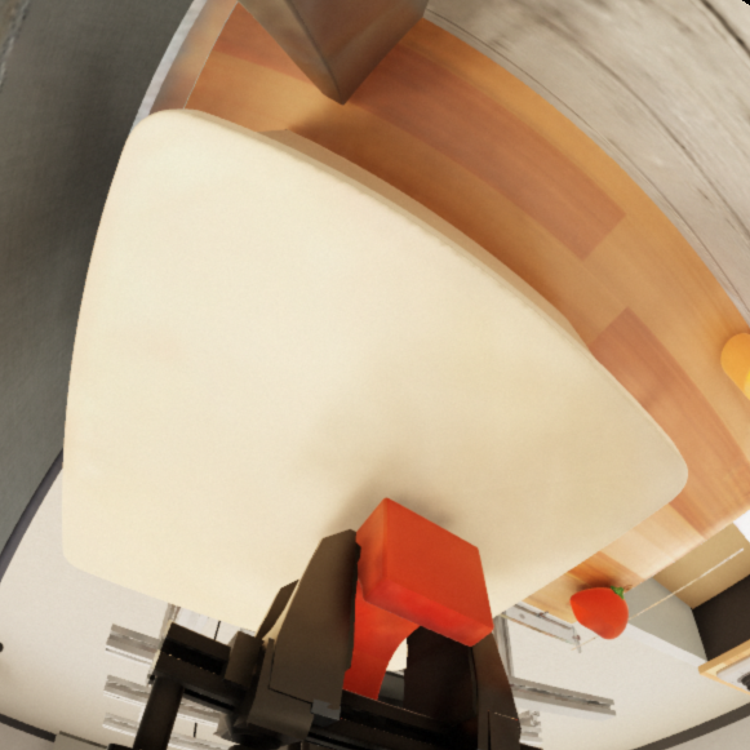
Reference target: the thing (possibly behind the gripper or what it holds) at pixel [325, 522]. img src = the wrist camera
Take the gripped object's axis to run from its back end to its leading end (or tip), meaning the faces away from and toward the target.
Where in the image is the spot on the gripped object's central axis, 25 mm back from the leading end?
[368, 661]
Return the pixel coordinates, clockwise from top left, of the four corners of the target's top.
[141, 98], [705, 480], [396, 674], [55, 561]
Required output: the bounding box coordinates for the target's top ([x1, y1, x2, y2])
[55, 98, 705, 674]
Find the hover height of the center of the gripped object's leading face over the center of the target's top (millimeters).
9.1 mm
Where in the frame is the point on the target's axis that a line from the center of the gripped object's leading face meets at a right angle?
[322, 548]
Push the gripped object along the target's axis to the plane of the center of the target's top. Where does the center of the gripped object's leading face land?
[371, 564]
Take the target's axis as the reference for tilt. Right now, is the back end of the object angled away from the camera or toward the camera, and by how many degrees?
Toward the camera, 10 degrees
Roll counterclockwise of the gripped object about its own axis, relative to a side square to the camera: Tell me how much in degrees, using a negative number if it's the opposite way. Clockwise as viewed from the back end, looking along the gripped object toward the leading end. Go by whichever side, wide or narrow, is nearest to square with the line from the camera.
-31
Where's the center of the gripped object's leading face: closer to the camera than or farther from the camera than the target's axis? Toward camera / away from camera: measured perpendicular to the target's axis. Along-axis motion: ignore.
farther
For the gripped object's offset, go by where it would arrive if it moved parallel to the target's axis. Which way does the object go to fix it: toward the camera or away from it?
Toward the camera, 17.7 mm.
